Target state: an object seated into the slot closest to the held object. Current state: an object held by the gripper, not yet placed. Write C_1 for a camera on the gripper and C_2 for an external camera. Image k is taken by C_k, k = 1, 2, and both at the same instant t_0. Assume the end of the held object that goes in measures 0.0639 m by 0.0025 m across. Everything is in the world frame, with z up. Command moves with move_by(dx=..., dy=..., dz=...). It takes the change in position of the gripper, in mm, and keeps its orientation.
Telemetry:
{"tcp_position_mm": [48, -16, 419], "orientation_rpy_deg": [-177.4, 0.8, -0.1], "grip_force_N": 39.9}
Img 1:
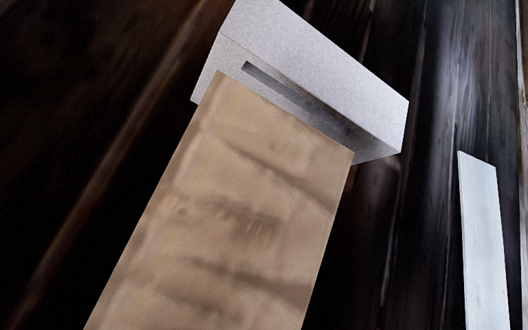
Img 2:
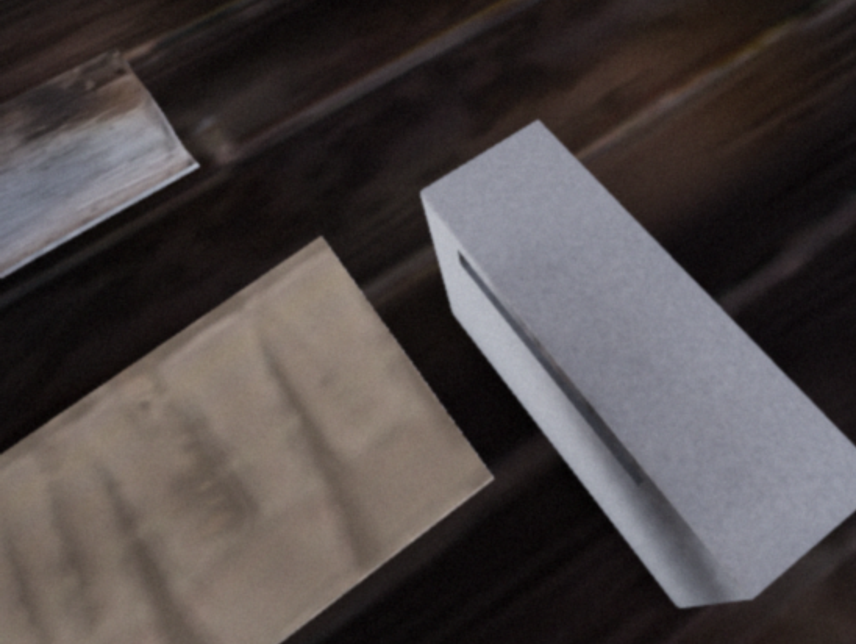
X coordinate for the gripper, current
48 mm
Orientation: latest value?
[-177.4, 0.8, -0.1]
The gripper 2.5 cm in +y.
move_by(dx=0, dy=25, dz=0)
